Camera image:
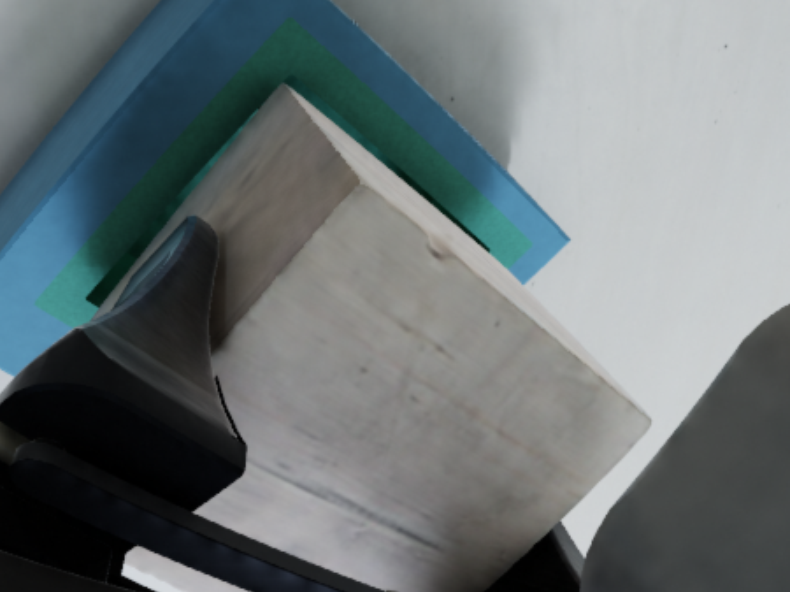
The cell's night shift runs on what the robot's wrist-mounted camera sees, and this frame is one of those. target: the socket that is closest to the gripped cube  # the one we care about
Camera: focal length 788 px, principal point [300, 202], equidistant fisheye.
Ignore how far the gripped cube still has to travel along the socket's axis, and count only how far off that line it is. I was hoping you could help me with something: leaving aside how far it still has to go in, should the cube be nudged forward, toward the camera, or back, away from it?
back
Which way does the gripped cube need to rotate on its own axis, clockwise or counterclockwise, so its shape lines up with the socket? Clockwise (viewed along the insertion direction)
Clockwise
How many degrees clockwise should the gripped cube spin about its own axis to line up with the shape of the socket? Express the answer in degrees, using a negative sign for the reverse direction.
2.0
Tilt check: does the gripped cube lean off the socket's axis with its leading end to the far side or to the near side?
Far side
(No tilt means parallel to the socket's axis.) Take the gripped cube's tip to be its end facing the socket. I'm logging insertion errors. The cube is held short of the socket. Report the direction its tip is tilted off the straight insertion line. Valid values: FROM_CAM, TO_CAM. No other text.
FROM_CAM
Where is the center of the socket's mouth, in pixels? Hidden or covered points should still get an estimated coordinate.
[296, 274]
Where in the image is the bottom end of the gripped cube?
[302, 293]
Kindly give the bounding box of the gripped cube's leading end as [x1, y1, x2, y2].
[87, 80, 503, 462]
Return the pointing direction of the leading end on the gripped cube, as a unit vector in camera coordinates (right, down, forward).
[-0.16, -0.32, 0.93]
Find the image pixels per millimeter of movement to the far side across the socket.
3.0
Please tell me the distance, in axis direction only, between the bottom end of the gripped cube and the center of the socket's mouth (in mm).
10.0 mm
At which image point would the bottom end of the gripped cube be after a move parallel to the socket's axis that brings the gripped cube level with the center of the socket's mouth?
[294, 272]
